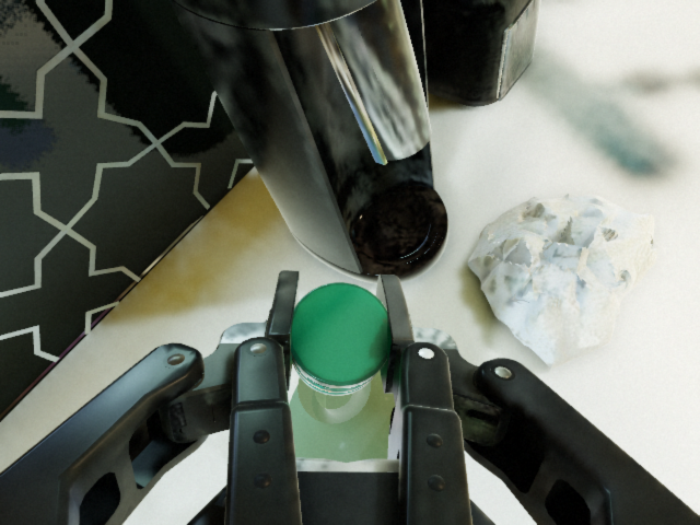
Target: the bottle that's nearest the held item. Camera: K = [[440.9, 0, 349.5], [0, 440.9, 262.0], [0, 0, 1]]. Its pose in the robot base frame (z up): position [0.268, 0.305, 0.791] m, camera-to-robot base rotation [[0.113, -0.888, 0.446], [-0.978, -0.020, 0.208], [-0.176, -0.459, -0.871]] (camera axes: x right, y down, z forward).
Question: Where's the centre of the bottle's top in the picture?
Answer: (333, 384)
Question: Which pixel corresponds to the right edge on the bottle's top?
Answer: (371, 382)
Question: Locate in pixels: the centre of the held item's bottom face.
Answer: (336, 348)
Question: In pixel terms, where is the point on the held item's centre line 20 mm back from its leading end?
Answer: (340, 333)
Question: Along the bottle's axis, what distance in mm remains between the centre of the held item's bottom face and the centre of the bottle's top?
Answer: 4.4 mm
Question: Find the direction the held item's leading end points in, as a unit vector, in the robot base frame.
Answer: [0.04, 0.26, -0.96]
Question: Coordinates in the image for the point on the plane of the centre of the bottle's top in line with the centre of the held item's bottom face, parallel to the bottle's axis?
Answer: (339, 352)
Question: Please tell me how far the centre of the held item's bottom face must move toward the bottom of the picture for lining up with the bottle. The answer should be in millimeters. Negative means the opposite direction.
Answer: 10.9
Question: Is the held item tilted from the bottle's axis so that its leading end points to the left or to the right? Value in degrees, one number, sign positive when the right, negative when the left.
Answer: -15
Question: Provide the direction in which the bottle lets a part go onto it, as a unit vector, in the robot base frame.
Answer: [0.00, 0.00, -1.00]
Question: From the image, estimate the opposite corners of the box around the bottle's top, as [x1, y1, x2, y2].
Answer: [298, 348, 370, 423]
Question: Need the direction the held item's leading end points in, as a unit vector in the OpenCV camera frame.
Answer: [-0.08, 0.40, 0.91]
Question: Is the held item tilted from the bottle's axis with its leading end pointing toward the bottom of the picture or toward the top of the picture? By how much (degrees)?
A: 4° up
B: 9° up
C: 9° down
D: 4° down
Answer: A
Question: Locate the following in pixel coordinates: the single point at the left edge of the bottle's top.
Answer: (297, 385)
